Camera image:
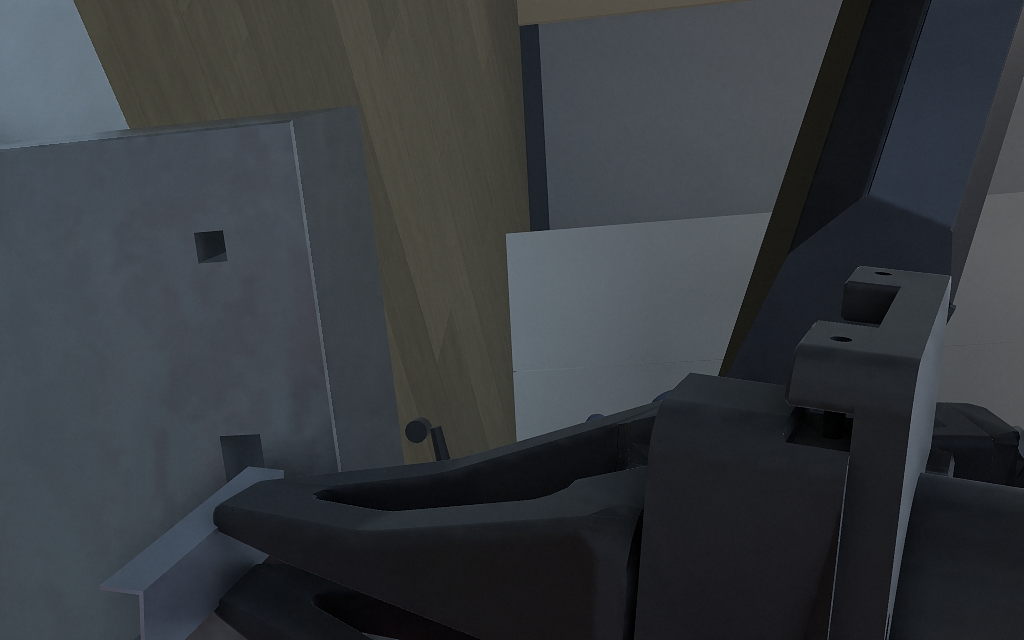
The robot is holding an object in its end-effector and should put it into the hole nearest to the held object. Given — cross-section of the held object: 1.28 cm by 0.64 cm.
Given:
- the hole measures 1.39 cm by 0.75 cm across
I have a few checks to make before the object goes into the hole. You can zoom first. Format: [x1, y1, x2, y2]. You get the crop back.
[100, 360, 380, 640]
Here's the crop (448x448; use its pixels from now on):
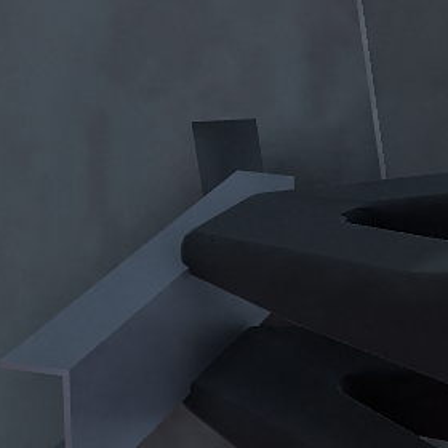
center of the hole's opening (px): (232, 181)
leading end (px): (266, 229)
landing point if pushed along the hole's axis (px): (280, 216)
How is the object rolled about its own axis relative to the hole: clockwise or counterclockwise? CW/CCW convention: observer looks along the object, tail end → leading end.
clockwise
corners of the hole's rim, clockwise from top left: (191, 121), (255, 118), (274, 240), (210, 242)
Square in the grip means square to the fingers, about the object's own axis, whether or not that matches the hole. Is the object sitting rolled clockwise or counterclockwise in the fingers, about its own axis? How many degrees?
1.1° counterclockwise
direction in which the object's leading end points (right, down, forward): [0.21, -0.22, 0.95]
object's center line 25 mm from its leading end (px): (166, 318)
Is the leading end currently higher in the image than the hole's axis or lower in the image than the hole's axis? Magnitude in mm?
3.7 mm lower
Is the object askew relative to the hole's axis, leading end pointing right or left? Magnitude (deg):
1.3° right
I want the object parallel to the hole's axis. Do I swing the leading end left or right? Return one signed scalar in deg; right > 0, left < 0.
-1.3
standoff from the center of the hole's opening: 4.3 mm
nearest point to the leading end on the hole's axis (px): (217, 193)
